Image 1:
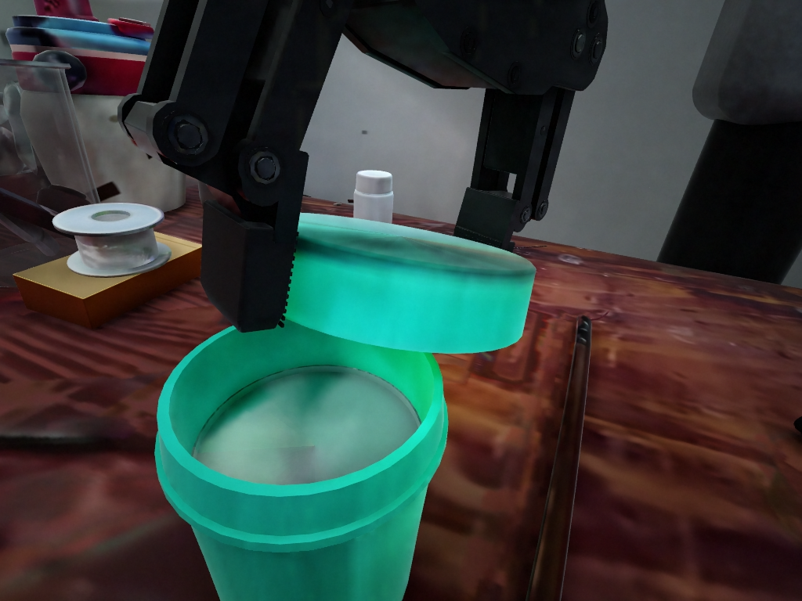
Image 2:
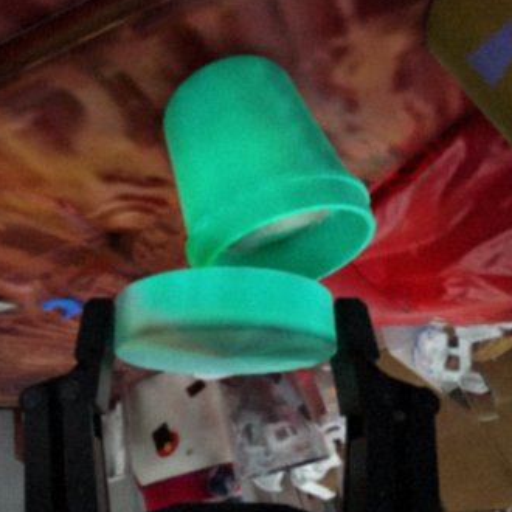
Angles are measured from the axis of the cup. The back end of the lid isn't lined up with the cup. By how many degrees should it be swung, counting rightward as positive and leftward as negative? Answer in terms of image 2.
+14°

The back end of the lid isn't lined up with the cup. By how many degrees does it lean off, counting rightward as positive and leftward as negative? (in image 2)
-14°

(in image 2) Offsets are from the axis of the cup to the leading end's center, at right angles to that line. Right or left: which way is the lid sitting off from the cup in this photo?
left

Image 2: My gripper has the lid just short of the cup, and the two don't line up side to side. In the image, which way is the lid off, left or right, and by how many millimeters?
Left, 24.6 mm

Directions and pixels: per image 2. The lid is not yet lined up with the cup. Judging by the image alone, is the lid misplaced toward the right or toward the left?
Toward the left
